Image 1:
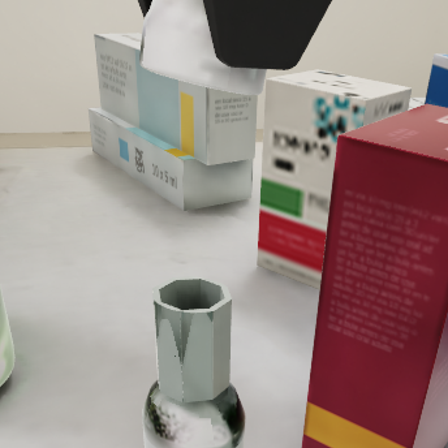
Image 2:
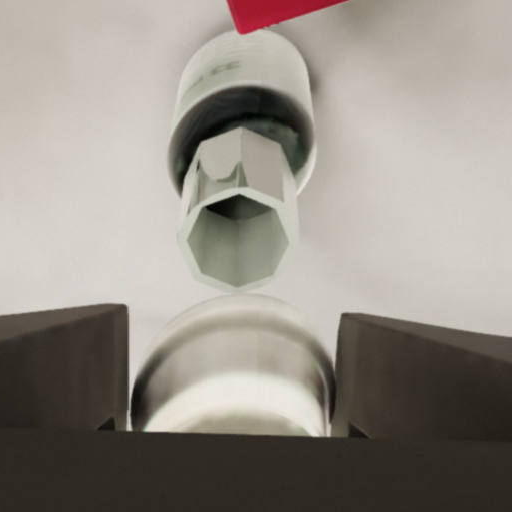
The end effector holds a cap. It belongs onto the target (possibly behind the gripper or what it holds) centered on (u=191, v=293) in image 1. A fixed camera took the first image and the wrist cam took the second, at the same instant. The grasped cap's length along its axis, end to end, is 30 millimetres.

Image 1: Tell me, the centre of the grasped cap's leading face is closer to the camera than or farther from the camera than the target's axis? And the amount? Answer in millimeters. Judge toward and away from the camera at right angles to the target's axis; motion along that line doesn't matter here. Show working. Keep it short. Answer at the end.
Image 1: leading end at [201, 80], target at [191, 293]
Image 2: leading end at [233, 381], target at [238, 241]
Let g be the gap along the axis, d the offset away from image 1's camera, and s the offset to the right in image 1
s ≈ 2.3 mm
In image 1 it looks 37.9 mm out along the axis: 0.88 g + 0.48 d = 37.9
In image 2 it looks -0.1 mm across the axis (right is positive): -0.87 d + 0.49 s = -0.1
Solving: g = 42.3 mm, d = 1.4 mm
Answer: Farther, 1.4 mm

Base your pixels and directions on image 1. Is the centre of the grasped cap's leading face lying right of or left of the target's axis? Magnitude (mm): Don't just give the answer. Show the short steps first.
Leading end at [201, 80], target at [191, 293]
Gap along the axis ≈ 42.4 mm
Pushed straight on, it lands at [202, 290]
Its miss has a component of 10.6 px right
Scale that way ≈ 4.65 px/mm
Offset = 10.6 / 4.65 = 2.3 mm
Answer: Right, 2.3 mm

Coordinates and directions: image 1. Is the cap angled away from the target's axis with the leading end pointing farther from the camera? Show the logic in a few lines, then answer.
If it were straight, the cap would be seen about 80° from end-on
It's seen about 85° from end-on
Its back end leans 85 - 80 = 5° farther from the camera, so its leading end points closer to the camera
Answer: No

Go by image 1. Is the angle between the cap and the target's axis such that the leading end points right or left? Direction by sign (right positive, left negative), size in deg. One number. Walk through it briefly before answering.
Leading end at [201, 80]
10 mm back along its center line: [210, 18]
If it were straight, that would be at [200, 17]
The difference has a component of 9.6 px right
At about 5.92 px/mm, that's 9.6 / 5.92 = 1.6 mm
Its back end leans asin(1.6 / 10) = 9° that way, so its leading end points left
Answer: -9
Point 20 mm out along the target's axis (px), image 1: [190, 204]
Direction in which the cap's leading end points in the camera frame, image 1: [-0.22, 0.86, 0.46]
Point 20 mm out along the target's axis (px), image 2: [236, 307]
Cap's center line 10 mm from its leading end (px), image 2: [232, 415]
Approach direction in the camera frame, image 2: [-0.01, -0.49, 0.87]
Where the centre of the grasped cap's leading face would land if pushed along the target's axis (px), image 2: [238, 224]

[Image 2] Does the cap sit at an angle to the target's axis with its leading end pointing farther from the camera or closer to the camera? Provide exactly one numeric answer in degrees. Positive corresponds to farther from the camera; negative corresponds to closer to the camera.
11

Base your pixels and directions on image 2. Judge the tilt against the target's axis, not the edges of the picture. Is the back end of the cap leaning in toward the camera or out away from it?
toward
